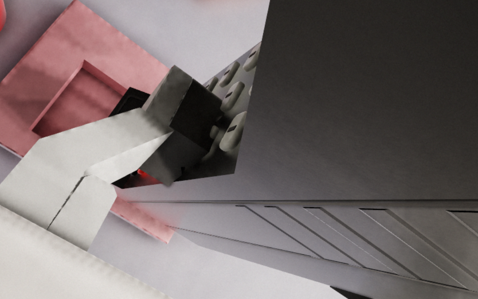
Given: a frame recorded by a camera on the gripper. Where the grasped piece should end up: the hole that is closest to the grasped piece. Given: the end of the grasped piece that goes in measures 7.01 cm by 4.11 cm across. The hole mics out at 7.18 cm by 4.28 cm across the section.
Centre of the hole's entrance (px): [121, 135]
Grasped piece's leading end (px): [161, 172]
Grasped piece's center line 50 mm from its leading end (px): [198, 162]
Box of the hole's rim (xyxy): [28, 59, 199, 210]
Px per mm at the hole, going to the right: 2.0
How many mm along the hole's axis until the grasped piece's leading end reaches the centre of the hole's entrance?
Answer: Can't tell exactly when looking along the axis: probably 3 to 22 mm. A look from the side would settle it.
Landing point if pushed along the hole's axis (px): [156, 173]
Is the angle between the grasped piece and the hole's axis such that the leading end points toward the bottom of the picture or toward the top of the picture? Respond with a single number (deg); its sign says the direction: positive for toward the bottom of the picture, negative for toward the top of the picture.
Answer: 1
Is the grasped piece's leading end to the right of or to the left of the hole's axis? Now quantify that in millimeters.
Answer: Right, 18 mm
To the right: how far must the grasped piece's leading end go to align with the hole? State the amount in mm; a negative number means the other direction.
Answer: -18
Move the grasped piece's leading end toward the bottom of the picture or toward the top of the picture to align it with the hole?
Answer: Up
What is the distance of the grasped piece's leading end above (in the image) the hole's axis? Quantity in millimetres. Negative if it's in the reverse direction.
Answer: -18
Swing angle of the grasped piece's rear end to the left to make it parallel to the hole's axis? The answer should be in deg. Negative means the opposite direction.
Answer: -1
